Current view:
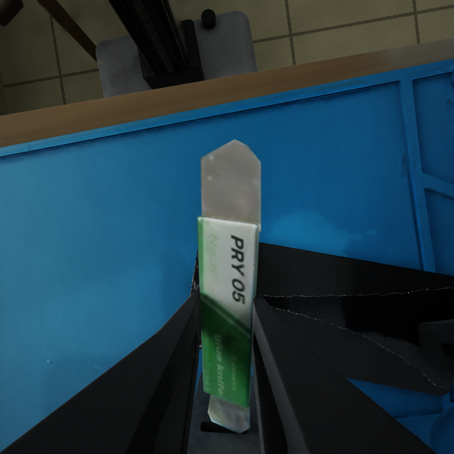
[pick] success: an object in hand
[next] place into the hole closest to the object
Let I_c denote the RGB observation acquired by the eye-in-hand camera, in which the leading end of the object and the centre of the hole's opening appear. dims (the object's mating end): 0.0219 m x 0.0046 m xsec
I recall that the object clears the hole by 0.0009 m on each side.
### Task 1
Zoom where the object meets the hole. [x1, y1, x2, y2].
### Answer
[40, 214, 280, 454]
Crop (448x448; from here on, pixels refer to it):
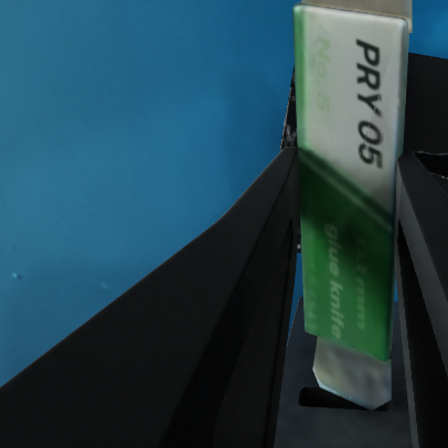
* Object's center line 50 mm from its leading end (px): (352, 231)
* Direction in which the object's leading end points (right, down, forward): [-0.02, 0.96, 0.30]
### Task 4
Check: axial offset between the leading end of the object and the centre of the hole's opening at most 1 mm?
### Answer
Yes
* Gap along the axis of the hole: 1.0 mm
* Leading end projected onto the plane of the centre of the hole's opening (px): (348, 404)
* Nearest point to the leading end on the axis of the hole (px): (346, 395)
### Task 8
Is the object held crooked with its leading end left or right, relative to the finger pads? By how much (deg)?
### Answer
Left, 1 degree
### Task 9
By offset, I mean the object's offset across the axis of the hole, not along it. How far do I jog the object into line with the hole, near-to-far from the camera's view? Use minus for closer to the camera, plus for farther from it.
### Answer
+1.8 mm
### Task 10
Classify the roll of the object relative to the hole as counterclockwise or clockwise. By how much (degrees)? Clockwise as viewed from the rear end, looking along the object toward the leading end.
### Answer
Clockwise, 16 degrees
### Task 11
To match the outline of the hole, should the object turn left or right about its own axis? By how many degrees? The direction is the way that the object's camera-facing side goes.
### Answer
Right, 16 degrees
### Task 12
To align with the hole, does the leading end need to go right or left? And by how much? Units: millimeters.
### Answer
Left, 0.4 mm
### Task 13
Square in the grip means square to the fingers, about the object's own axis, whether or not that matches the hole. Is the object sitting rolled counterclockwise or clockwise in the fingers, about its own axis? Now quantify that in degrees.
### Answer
Clockwise, 19 degrees
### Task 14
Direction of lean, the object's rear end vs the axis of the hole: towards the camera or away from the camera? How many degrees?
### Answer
Towards, 14 degrees
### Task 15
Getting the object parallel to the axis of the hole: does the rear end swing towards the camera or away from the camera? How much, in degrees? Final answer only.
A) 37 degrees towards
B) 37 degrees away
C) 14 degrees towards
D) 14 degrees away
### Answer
D
